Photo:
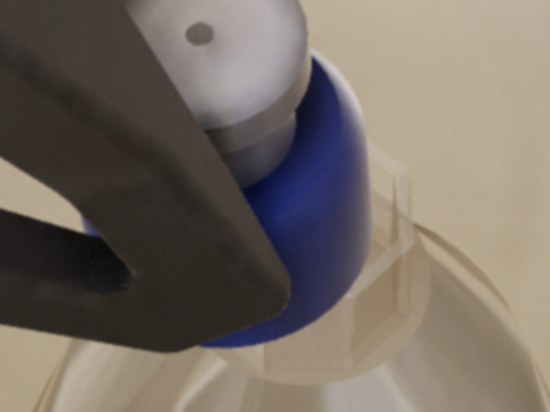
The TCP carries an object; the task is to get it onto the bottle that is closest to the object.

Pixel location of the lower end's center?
x=229, y=224

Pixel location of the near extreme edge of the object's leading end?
x=226, y=348

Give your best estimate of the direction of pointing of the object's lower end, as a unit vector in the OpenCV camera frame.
[0.09, 0.56, 0.83]

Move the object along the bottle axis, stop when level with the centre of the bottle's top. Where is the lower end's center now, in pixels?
x=229, y=244

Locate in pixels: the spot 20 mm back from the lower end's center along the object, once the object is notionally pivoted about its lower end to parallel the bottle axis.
x=231, y=95

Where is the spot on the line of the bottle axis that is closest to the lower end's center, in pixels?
x=306, y=189

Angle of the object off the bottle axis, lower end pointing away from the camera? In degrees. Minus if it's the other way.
+1

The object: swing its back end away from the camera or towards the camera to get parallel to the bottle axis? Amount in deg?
1° away

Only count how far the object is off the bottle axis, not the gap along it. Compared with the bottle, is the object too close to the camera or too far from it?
Too close

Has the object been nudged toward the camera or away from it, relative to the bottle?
Toward it

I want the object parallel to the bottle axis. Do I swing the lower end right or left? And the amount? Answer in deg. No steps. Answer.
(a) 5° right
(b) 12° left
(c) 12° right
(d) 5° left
d
